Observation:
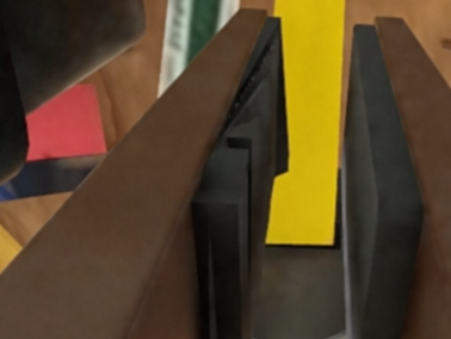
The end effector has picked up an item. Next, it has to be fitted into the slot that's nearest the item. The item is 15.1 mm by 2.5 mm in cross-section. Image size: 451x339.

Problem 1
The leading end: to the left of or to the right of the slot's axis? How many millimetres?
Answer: left, 0.7 mm

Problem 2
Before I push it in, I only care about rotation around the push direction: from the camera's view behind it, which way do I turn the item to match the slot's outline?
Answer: Clockwise

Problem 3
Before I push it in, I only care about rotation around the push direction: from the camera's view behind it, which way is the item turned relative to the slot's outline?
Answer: Counterclockwise

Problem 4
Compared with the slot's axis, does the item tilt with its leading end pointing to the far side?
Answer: no

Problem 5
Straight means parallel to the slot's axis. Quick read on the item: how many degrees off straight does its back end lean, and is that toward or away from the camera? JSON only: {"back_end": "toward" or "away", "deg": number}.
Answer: {"back_end": "away", "deg": 11}

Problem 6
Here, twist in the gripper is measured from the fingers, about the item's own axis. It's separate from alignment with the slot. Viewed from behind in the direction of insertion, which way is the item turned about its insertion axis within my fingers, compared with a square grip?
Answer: Anticlockwise

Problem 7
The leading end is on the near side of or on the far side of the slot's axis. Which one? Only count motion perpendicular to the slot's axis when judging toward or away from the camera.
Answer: near side

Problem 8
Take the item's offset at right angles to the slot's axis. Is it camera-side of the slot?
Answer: Yes.

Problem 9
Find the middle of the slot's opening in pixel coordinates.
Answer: [295, 234]

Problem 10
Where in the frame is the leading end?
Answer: [292, 238]

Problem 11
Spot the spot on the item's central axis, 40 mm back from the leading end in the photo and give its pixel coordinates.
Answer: [308, 35]

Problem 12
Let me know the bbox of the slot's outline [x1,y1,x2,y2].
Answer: [246, 219, 341, 250]

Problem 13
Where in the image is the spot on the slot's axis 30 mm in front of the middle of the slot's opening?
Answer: [288, 118]

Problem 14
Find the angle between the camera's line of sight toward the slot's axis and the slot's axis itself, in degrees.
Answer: 35°

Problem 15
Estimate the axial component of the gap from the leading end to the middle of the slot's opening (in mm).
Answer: 4.3 mm

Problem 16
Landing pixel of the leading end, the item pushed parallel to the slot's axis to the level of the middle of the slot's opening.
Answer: [293, 252]
